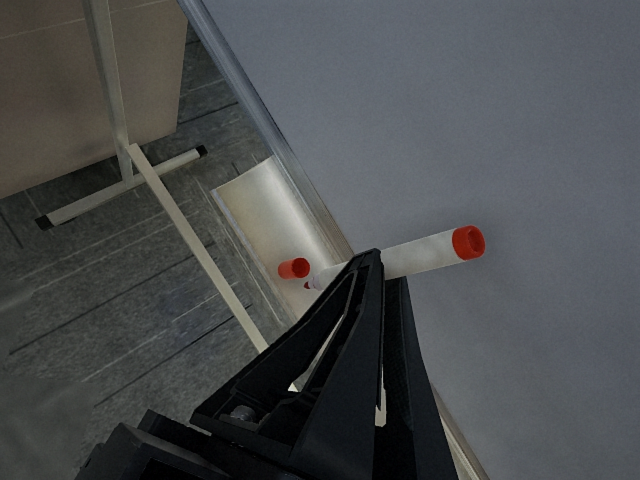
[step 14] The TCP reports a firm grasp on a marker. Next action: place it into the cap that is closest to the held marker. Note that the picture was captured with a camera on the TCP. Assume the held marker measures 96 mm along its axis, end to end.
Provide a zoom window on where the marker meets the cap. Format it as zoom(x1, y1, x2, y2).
zoom(270, 230, 370, 330)
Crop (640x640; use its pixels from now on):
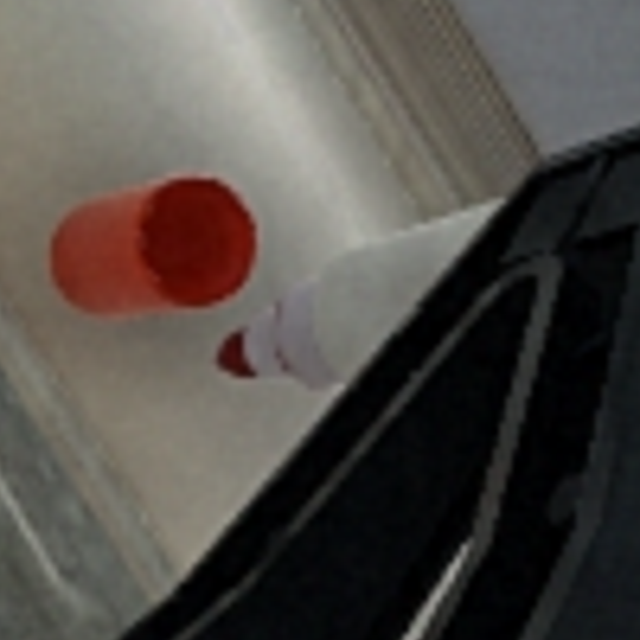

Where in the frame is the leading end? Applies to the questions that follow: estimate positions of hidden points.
[222, 359]

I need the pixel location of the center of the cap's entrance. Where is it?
[196, 241]

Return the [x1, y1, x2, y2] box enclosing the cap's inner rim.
[143, 184, 248, 298]

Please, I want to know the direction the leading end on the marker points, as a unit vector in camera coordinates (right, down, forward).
[-0.56, 0.24, 0.79]

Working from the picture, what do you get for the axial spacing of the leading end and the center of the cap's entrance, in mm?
1.1

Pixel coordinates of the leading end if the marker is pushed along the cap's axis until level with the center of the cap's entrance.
[217, 360]

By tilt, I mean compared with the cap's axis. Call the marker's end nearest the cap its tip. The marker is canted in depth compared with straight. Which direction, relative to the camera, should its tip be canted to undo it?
Away from the camera

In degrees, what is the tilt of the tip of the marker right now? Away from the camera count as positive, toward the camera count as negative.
-11.3°

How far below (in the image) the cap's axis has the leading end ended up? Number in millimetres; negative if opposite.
9.5

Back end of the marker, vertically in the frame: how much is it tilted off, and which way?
6.0°, up
